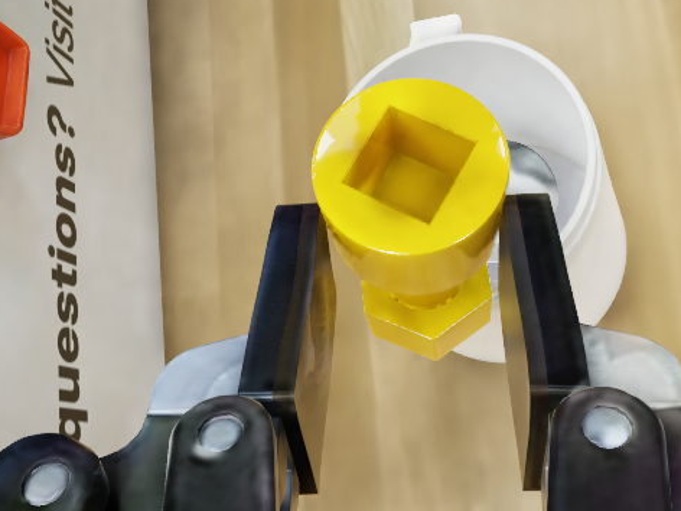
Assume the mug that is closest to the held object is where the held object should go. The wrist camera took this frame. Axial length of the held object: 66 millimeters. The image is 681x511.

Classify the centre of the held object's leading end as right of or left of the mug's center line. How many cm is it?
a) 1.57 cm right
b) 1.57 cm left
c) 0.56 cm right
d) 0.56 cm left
d

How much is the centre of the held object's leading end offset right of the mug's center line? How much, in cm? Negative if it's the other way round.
-0.56

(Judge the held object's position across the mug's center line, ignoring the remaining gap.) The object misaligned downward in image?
Yes

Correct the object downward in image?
No

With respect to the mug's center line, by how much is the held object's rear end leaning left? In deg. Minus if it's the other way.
-11

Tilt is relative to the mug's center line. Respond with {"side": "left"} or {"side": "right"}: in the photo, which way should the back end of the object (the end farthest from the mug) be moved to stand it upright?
{"side": "left"}

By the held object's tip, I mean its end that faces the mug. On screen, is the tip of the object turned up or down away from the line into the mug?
down
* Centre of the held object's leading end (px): (427, 296)
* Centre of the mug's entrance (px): (451, 160)
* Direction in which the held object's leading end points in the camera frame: [0.13, 0.36, 0.92]
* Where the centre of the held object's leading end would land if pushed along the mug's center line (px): (431, 300)
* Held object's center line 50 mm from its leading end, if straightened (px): (358, 234)
